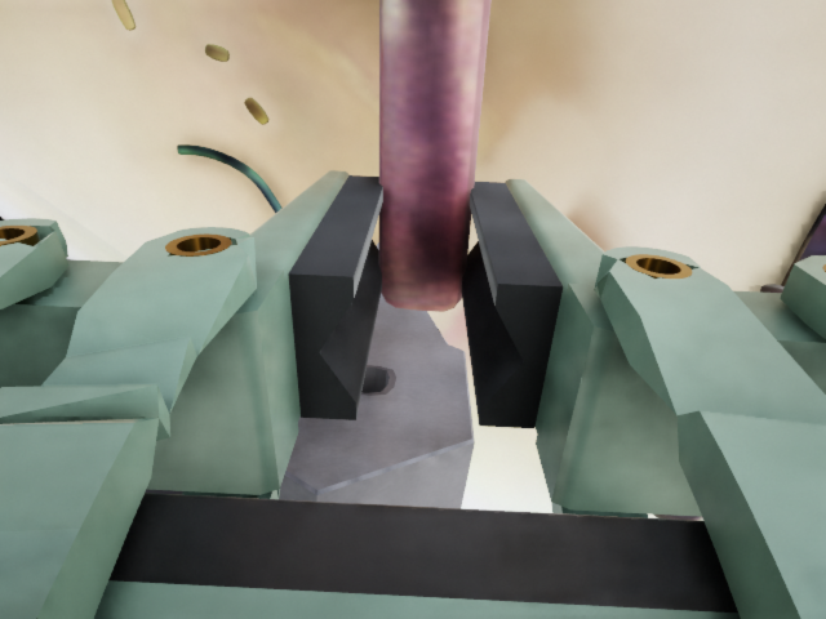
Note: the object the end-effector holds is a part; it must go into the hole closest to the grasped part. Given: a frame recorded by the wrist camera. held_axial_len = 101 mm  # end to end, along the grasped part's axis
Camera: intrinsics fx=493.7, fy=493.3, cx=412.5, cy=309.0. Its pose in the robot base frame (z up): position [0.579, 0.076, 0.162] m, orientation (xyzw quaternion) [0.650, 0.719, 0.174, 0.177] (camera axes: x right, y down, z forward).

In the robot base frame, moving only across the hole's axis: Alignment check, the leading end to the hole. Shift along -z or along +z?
+z
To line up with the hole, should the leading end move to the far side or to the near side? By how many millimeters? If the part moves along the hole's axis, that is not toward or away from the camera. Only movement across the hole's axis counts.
Near side, 6.3 mm
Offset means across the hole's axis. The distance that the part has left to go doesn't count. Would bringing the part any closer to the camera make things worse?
No
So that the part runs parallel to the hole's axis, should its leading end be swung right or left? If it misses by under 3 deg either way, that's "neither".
Left
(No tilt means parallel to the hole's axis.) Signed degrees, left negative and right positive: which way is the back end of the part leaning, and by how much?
-3.9°
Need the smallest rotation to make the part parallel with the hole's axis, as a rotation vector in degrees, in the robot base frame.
[0, 1, -4]
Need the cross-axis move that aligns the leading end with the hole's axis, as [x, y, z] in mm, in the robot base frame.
[0.0, -15.7, 6.9]
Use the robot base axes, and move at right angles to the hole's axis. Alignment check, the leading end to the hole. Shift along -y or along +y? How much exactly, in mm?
-y, 15.7 mm
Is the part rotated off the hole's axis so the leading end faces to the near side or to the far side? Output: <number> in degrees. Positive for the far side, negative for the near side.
-1.1
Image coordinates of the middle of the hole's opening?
(346, 377)
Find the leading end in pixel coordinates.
(423, 307)
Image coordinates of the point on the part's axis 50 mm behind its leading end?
(433, 52)
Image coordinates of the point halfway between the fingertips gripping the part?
(424, 232)
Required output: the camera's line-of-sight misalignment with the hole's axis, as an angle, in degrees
53.0 deg
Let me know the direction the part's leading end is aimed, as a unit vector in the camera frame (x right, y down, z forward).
[-0.03, 0.88, 0.47]
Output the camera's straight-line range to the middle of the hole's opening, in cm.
11.3 cm
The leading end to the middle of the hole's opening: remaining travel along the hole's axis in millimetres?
16.0 mm
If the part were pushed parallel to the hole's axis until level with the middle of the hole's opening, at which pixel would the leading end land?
(416, 366)
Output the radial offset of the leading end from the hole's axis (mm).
17.1 mm
